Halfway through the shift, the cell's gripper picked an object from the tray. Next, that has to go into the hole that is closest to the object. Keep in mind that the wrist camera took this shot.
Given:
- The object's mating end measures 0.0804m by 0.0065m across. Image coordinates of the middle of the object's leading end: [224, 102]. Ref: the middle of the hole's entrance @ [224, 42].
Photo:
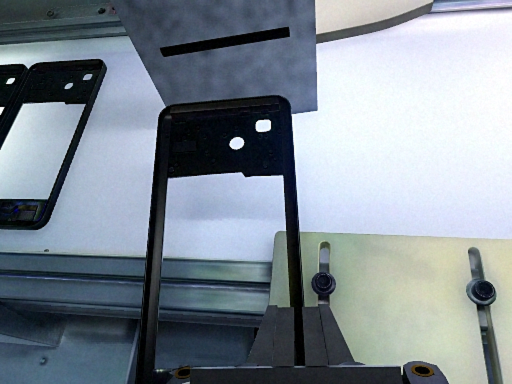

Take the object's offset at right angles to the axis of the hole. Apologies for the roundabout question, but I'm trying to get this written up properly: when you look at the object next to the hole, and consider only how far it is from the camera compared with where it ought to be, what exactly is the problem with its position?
It's too far from the camera

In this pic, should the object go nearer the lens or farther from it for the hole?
Nearer

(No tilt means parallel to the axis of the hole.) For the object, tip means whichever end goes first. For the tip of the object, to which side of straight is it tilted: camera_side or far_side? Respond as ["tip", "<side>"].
["tip", "camera_side"]

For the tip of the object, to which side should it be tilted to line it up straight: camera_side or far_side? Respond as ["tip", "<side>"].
["tip", "far_side"]

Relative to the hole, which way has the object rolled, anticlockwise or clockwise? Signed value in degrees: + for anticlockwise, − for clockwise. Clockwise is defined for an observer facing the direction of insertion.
-2

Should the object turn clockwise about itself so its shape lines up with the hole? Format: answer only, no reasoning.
no

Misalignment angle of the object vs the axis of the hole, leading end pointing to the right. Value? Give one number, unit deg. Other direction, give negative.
1
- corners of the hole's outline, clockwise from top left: [159, 47], [289, 26], [290, 36], [163, 57]
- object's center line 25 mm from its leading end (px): [224, 137]
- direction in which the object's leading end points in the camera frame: [-0.02, -0.93, 0.38]
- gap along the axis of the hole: 34.6 mm
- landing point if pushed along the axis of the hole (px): [224, 62]
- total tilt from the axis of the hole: 8°
